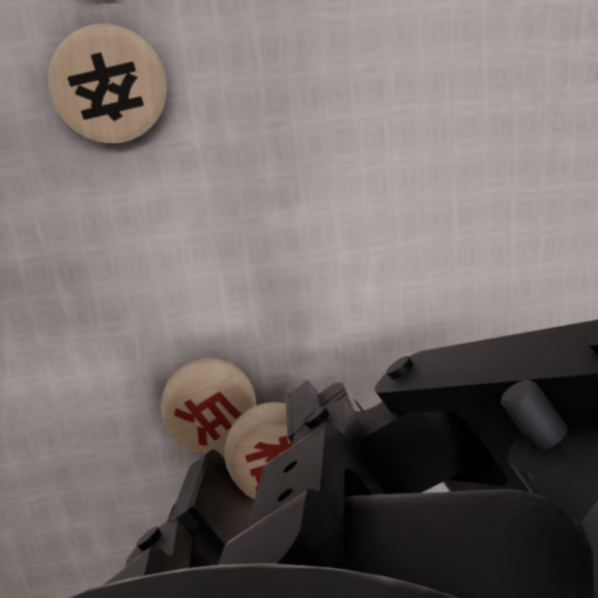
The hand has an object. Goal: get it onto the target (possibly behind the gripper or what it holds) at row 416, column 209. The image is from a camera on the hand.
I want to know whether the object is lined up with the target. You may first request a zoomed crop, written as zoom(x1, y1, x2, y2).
zoom(90, 240, 420, 570)
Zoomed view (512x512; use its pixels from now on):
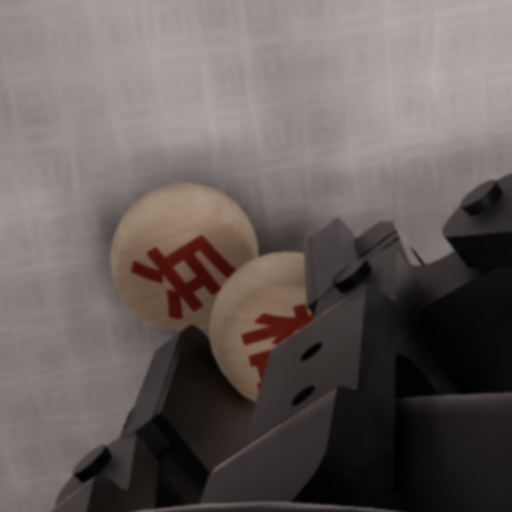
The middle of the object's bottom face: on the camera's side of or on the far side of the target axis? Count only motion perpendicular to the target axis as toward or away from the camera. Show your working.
Leading end at [282, 312], target at [186, 273]
Gap along the axis ≈ 2.7 mm
Pushed straight on, it lands at [280, 303]
Its miss has a component of 44.2 px away from the camera
Scale that way ≈ 5.18 px/mm
Offset = 44.2 / 5.18 = 8.5 mm
Answer: Far side
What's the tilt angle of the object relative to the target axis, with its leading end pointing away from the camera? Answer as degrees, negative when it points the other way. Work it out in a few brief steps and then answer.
If it were straight, the object would be seen about 33° from end-on
It's seen about 30° from end-on
Its tail end leans 33 - 30 = 3° towards the camera, so its leading end points away from the camera
Answer: 3
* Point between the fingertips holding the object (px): [287, 344]
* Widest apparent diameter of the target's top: 142 px
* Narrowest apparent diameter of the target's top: 121 px
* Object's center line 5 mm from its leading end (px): [285, 327]
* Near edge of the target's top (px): [176, 210]
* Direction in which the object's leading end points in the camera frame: [-0.16, -0.30, 0.94]
